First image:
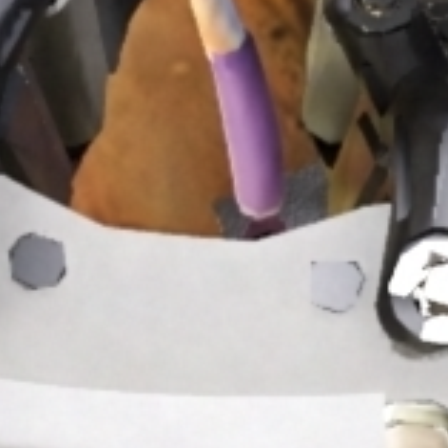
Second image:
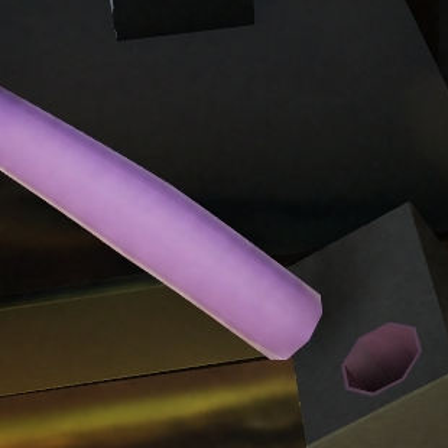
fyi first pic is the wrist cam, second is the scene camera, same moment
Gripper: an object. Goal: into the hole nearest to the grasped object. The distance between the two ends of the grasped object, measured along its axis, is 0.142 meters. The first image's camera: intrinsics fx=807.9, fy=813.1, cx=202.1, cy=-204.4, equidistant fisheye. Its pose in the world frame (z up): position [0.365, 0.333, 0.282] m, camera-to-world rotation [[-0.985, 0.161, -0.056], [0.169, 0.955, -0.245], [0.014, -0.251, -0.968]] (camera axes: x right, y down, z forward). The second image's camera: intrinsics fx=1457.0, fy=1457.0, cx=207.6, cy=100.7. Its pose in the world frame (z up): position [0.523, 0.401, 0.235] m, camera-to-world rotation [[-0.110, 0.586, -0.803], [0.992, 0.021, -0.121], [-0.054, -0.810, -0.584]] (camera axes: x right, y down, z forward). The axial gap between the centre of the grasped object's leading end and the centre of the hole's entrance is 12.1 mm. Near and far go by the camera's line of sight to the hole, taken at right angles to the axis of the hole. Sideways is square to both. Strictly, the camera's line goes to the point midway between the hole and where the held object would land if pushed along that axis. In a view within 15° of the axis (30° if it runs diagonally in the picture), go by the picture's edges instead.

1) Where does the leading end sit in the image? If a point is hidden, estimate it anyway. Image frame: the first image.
[261, 198]
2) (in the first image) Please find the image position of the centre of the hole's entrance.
[267, 239]
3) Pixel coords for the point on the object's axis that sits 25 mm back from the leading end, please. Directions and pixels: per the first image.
[255, 146]
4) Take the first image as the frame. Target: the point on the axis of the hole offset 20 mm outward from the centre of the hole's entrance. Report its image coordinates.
[264, 222]
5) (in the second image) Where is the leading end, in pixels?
[295, 327]
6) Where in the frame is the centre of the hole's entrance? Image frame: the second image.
[380, 358]
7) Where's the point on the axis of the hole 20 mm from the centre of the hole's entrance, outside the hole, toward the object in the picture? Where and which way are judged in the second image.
[317, 278]
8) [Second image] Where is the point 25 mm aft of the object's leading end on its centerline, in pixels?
[178, 240]
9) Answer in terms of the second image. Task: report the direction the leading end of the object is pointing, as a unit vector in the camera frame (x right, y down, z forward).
[0.74, 0.58, 0.32]
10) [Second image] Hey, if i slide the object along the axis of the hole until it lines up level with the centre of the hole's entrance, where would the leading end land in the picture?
[334, 373]
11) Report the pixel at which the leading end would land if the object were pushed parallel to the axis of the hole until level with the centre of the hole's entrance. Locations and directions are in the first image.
[262, 209]
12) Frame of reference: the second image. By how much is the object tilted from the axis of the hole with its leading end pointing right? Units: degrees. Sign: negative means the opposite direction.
13
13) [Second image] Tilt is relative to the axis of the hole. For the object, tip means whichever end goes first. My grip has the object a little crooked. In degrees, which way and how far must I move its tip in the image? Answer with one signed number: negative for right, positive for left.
13°
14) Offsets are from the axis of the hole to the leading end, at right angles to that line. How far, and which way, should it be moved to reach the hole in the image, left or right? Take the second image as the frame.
7.4 mm right
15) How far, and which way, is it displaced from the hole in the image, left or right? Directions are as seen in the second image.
7.4 mm left
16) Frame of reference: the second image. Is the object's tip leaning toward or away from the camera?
It's leaning toward the camera.
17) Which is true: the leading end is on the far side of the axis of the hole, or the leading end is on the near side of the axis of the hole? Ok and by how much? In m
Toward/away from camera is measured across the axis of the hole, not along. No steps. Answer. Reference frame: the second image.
0.0046 m to the far side
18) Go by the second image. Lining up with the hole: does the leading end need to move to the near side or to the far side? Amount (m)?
0.0046 m to the near side
